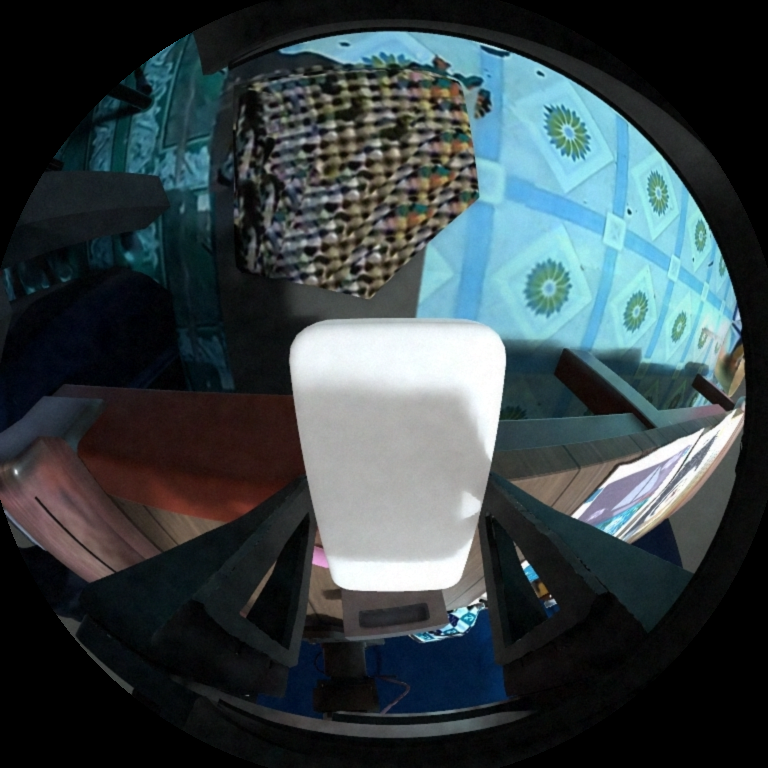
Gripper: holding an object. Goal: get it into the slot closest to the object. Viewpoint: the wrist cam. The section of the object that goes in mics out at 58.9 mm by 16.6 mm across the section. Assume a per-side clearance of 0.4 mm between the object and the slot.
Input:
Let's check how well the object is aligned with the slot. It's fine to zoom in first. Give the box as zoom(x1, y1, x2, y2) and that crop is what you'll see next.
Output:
zoom(180, 210, 640, 670)
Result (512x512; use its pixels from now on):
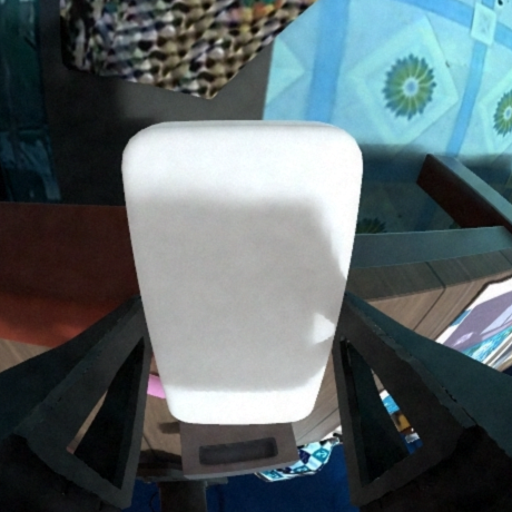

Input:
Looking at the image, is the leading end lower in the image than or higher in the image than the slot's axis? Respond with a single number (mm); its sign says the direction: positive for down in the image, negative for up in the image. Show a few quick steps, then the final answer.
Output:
Leading end at (241, 411), slot at (238, 452)
Gap along the axis ≈ 120.1 mm
Pushed straight in, it lands at (238, 452)
Its miss has a component of 0.6 px down in the image
Scale that way ≈ 1.16 px/mm
Offset = 0.6 / 1.16 = 0.5 mm
Final answer: +0.5

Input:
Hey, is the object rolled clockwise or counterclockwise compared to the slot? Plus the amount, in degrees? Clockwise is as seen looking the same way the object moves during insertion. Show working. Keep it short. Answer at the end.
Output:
Across its leading end, its midline runs from (183, 409) to (298, 408)
Matched to the slot, that would run from (183, 415) to (296, 402)
So it's rolled about 8° clockwise
Final answer: clockwise, 8°

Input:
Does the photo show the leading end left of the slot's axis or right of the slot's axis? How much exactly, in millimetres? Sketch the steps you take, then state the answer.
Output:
Leading end at (241, 411), slot at (238, 452)
Gap along the axis ≈ 120.1 mm
Pushed straight in, it lands at (238, 452)
Its miss has a component of 0.3 px right
Scale that way ≈ 1.33 px/mm
Offset = 0.3 / 1.33 = 0.2 mm
Final answer: right, 0.2 mm

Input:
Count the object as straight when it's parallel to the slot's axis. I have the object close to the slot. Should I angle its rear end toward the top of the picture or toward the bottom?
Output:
Bottom

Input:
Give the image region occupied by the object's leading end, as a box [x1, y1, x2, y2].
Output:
[181, 394, 300, 423]

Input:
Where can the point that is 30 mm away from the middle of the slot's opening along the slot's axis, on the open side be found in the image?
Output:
(238, 445)

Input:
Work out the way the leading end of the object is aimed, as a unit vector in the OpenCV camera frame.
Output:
[0.02, 0.94, 0.33]

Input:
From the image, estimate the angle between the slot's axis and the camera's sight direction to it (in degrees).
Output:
9°
